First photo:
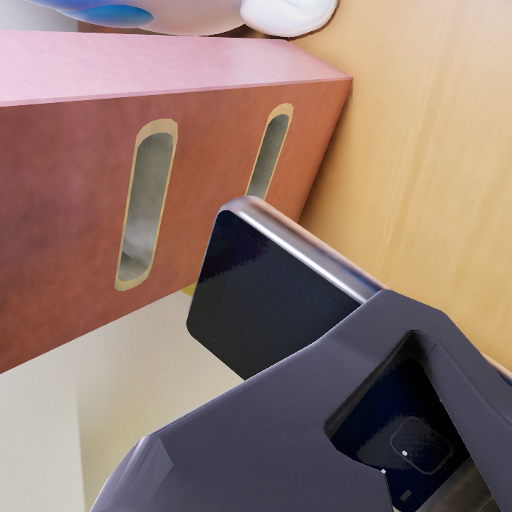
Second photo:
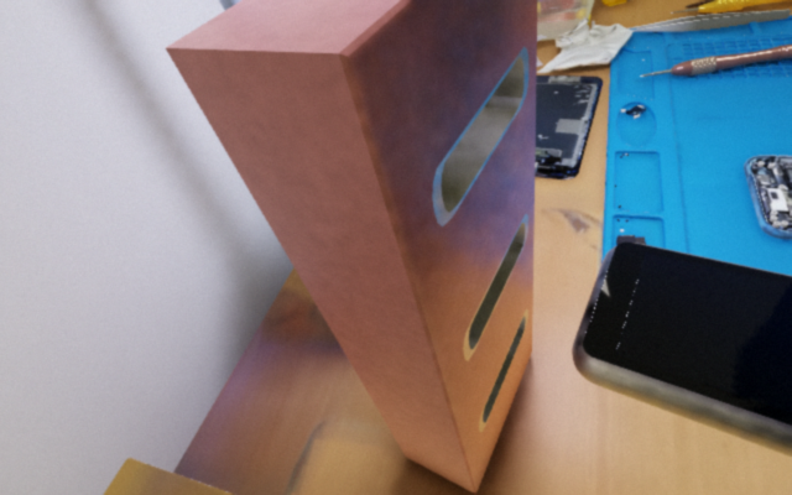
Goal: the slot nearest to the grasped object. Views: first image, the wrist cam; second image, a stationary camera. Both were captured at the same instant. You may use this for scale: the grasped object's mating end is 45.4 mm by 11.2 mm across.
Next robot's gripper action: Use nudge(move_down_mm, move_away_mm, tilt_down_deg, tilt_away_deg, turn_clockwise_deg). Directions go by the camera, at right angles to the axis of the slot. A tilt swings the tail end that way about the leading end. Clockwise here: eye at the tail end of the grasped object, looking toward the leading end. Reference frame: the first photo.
nudge(-0.2, 1.9, -1, 0, 0)

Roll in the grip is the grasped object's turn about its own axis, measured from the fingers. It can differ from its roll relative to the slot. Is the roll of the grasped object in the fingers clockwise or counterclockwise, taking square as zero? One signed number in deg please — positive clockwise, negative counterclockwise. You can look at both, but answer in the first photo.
0
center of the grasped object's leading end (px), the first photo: (208, 261)
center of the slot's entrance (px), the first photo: (144, 213)
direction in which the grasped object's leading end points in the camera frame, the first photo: [-0.76, -0.59, 0.29]
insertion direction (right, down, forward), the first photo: [-0.76, -0.57, 0.30]
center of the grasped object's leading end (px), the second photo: (588, 300)
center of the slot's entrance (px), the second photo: (499, 282)
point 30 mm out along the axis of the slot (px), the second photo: (604, 312)
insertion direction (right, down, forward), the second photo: [-0.85, -0.23, 0.47]
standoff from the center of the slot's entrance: 25.3 mm
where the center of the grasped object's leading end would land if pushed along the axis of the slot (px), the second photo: (500, 276)
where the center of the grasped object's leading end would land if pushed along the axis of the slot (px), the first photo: (140, 211)

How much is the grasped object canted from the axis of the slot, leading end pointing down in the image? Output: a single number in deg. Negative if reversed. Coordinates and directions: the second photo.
0
